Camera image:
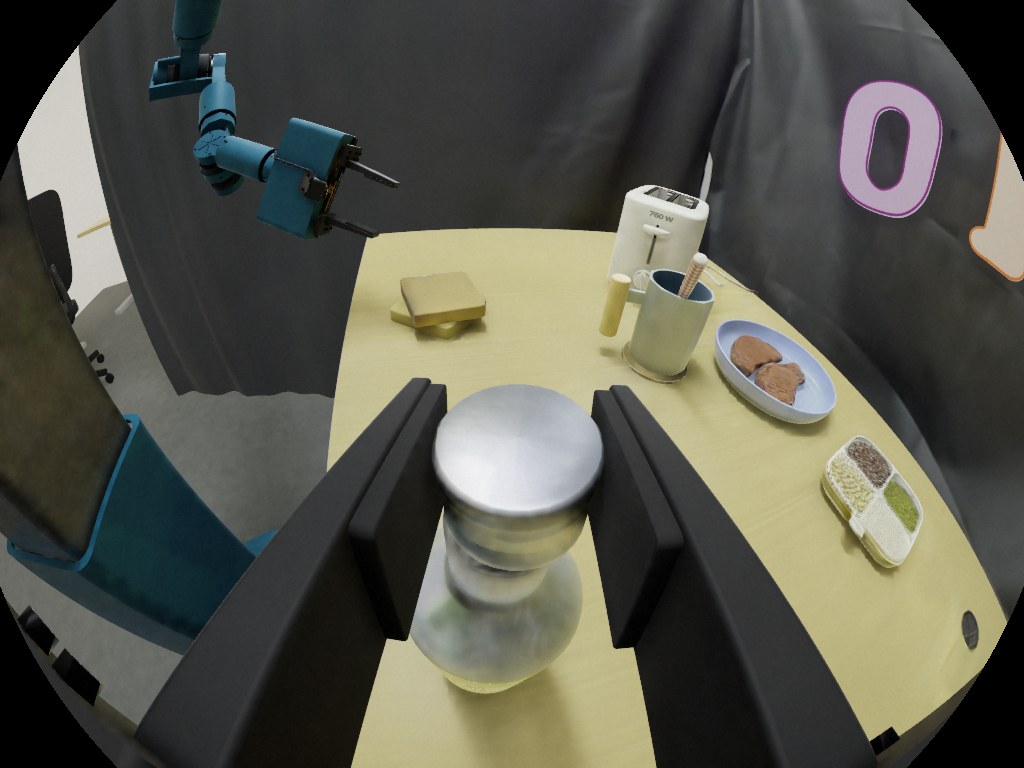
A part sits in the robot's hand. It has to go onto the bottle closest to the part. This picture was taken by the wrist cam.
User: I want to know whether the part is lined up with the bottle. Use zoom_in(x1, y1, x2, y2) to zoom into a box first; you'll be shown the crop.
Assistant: zoom_in(350, 380, 620, 650)
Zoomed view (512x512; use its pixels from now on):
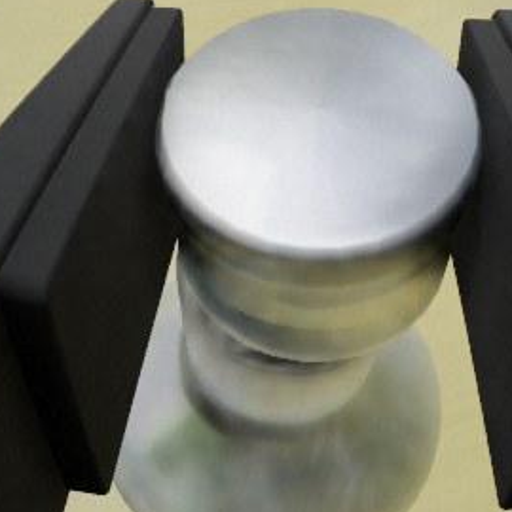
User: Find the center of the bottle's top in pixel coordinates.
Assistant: [291, 264]
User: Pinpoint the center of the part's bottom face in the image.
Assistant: [314, 244]
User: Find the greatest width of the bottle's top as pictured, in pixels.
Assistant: 231 px
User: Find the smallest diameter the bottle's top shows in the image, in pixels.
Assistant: 198 px
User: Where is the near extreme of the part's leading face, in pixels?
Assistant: [294, 364]
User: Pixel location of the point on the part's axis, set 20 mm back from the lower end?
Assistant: [319, 126]
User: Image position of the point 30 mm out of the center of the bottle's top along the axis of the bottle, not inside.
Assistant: [316, 98]
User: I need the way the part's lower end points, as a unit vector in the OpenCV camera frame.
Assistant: [-0.02, 0.76, 0.64]
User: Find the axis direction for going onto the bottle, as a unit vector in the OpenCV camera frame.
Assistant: [-0.09, 0.75, 0.66]
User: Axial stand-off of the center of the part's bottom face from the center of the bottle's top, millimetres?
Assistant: 6.6 mm
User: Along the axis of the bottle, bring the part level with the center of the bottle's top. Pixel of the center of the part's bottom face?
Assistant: [308, 271]
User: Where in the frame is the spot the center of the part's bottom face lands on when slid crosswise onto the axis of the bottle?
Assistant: [295, 237]
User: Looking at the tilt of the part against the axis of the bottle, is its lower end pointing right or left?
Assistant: right
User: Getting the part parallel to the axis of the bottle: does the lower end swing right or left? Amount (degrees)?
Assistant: left, 4 degrees
